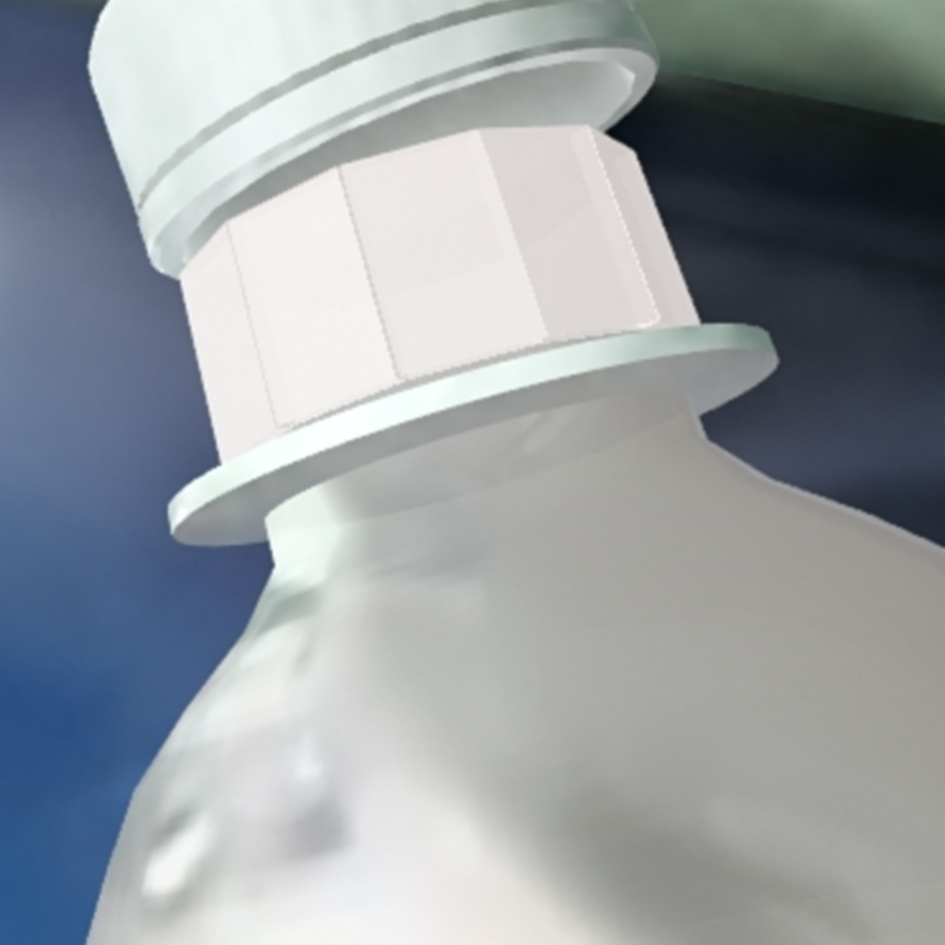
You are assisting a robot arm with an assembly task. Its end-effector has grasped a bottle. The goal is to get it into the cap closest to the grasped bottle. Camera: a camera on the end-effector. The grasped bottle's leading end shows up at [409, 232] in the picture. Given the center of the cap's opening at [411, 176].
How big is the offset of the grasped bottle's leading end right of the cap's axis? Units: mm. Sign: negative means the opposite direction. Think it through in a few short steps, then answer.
Leading end at [409, 232], cap at [411, 176]
Gap along the axis ≈ 3.8 mm
Pushed straight in, it lands at [389, 183]
Its miss has a component of 23.2 px left
Scale that way ≈ 13.9 px/mm
Offset = 23.2 / 13.9 = 1.7 mm
=> -1.7

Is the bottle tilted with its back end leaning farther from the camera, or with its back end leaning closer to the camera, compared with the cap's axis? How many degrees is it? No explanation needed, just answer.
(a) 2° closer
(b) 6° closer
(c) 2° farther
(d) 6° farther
b

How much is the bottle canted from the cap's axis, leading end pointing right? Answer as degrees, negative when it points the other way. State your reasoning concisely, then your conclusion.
Leading end at [409, 232]
30 mm back along its center line: [542, 673]
If it were straight, that would be at [581, 656]
The difference has a component of 42.2 px left
At about 15.77 px/mm, that's 42.2 / 15.77 = 2.7 mm
Its back end leans asin(2.7 / 30) = 5° that way, so its leading end points right
=> 5
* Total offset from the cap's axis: 1.7 mm
